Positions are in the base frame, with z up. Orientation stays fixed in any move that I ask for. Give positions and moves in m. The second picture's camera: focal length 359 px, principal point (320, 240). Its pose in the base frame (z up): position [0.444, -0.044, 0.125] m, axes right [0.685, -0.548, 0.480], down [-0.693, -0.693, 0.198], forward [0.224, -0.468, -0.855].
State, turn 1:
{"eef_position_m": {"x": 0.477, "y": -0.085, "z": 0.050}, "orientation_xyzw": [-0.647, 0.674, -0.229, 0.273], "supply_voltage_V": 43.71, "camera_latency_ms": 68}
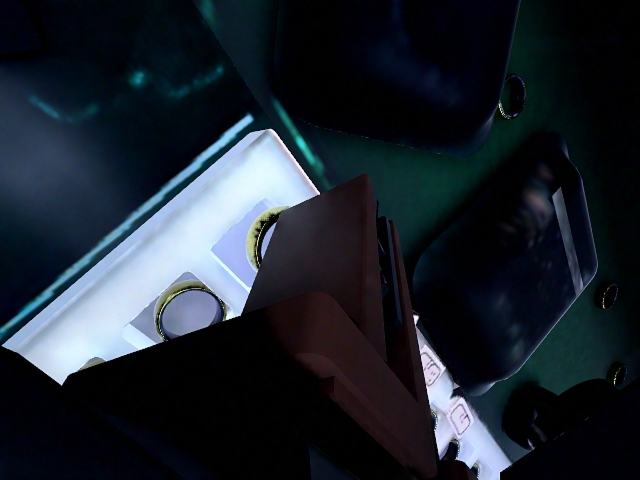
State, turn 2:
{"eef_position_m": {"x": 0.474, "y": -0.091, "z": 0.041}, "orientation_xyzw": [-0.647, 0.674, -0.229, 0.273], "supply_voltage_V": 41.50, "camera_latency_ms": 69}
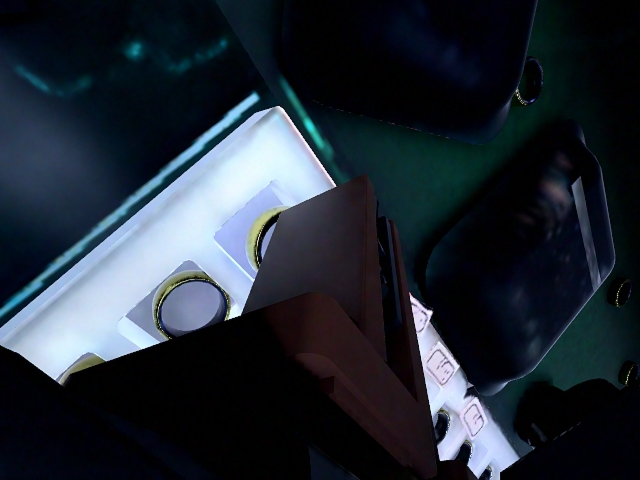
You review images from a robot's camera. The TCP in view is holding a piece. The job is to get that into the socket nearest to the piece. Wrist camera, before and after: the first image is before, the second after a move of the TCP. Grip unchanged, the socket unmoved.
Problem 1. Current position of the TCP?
{"x": 0.474, "y": -0.091, "z": 0.041}
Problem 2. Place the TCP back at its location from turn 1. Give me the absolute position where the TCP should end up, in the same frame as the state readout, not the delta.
{"x": 0.477, "y": -0.085, "z": 0.050}
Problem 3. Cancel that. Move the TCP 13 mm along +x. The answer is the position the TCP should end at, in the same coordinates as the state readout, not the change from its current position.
{"x": 0.487, "y": -0.091, "z": 0.041}
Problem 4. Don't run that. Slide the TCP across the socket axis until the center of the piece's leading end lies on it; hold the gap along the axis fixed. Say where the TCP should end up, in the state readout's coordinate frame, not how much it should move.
{"x": 0.474, "y": -0.091, "z": 0.041}
